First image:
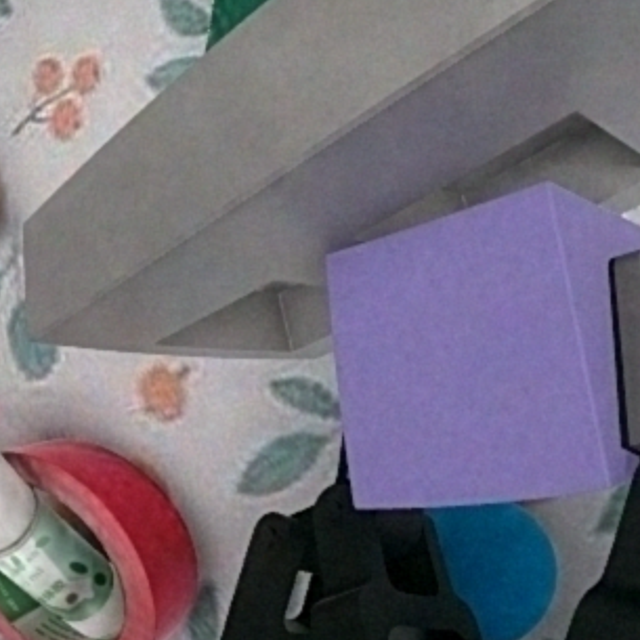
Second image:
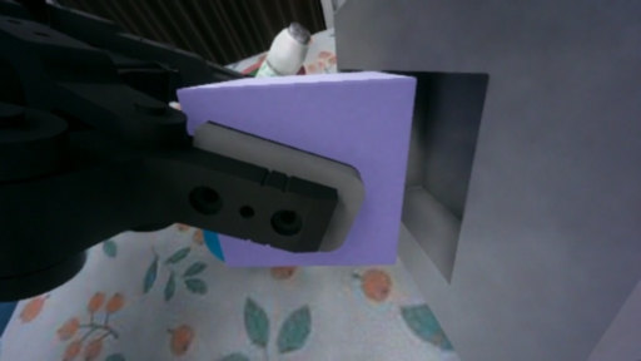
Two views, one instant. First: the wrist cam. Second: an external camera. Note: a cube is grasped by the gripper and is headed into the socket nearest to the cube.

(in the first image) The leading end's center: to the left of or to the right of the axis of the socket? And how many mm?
7.6 mm left

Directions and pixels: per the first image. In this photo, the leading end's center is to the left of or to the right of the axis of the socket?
Left

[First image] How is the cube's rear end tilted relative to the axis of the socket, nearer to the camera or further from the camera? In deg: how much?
1° further

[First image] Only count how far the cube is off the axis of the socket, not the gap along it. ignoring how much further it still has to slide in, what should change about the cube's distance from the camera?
make it closer

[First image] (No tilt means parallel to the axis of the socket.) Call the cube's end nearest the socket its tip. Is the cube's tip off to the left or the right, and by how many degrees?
The right, 10°

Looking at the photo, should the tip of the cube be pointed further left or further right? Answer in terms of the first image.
It should be pointed further left.
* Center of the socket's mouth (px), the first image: (520, 203)
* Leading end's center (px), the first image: (496, 243)
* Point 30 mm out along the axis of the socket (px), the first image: (572, 338)
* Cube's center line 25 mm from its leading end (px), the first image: (517, 361)
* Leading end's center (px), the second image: (383, 154)
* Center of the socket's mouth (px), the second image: (410, 160)
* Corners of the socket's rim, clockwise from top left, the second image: (381, 70), (489, 73), (450, 285), (380, 193)
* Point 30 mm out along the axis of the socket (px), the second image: (314, 175)
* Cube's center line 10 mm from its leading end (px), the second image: (353, 155)
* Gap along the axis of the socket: 5.5 mm
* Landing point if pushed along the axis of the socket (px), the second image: (399, 152)
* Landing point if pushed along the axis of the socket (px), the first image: (488, 220)
